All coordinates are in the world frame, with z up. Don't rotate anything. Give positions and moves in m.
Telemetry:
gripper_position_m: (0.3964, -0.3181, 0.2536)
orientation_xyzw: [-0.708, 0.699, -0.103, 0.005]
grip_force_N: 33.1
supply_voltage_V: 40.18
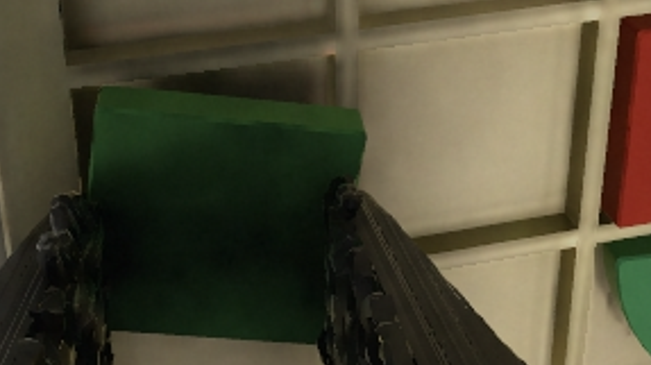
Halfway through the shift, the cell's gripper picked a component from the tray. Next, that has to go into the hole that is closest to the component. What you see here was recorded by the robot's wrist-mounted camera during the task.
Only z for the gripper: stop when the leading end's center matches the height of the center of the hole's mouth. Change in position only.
(0.0000, 0.0000, -0.0032)
